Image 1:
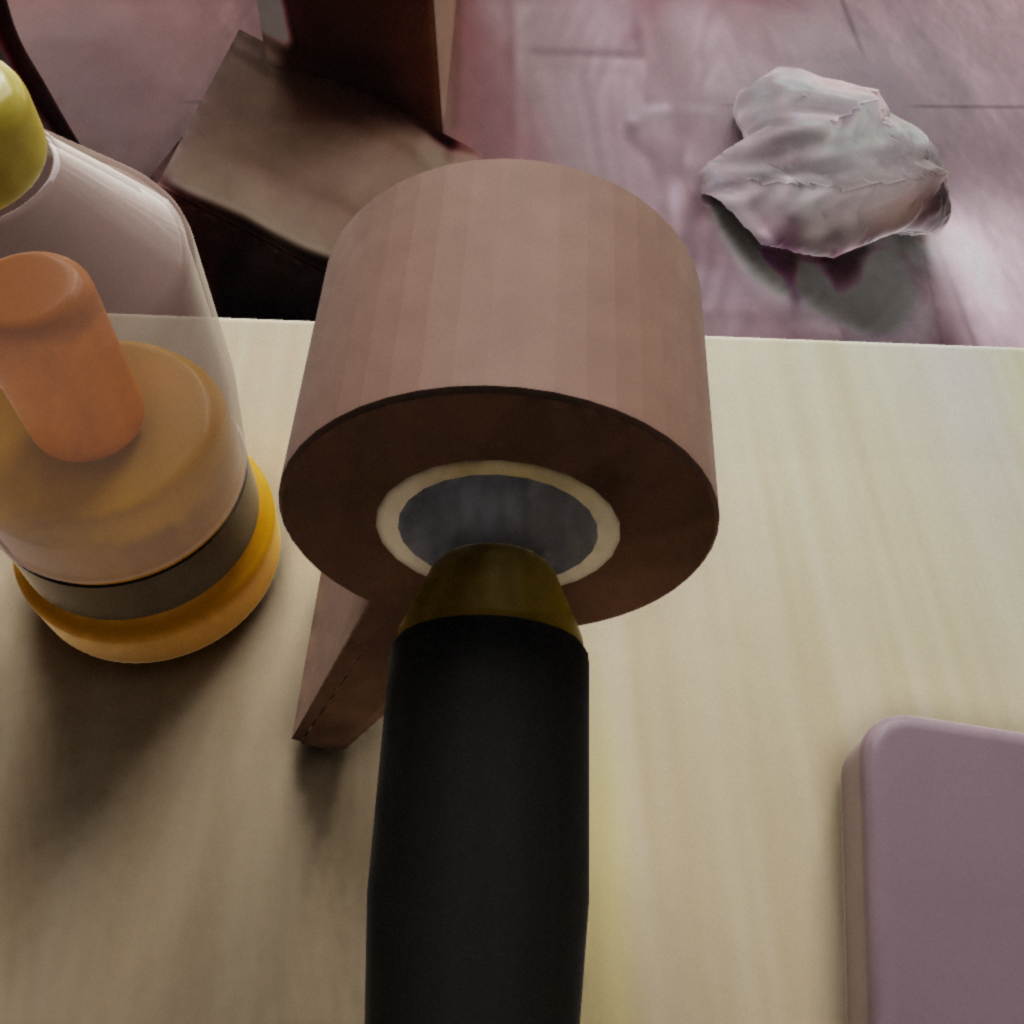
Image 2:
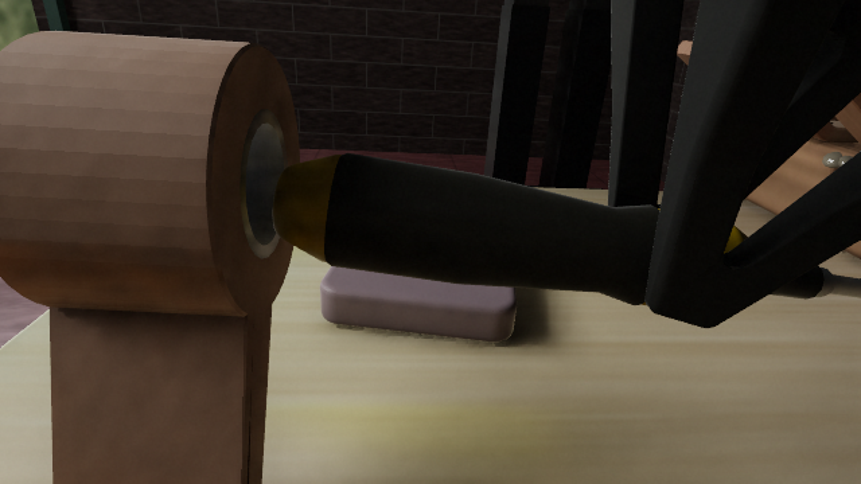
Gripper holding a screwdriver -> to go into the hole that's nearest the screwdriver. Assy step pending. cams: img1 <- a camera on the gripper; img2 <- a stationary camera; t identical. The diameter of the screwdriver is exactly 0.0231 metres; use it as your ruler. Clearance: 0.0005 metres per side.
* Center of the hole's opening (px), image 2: (267, 185)
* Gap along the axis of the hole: 0.0015 m

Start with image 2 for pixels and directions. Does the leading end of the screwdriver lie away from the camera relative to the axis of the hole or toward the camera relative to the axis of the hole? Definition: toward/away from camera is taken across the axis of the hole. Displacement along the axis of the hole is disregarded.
Away

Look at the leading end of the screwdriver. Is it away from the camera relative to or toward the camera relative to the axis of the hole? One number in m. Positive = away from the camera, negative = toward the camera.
0.0007

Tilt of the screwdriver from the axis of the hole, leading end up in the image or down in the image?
Up

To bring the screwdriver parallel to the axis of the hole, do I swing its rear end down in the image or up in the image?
Up

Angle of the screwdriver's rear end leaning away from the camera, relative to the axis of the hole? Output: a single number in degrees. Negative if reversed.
3

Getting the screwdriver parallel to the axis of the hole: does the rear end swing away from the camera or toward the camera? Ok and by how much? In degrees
Toward, 3°
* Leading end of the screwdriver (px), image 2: (276, 199)
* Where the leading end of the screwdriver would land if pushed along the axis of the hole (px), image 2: (268, 199)
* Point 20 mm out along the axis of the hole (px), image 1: (487, 686)
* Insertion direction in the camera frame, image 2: [-1.00, -0.05, -0.02]
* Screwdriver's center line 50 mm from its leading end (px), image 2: (516, 237)
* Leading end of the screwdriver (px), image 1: (494, 556)
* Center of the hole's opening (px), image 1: (497, 533)
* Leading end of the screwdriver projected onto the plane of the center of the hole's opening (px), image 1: (494, 545)
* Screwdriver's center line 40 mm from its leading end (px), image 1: (477, 906)
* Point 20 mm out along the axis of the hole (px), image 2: (367, 190)

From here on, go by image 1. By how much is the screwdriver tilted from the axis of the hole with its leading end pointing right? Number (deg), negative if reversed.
-1
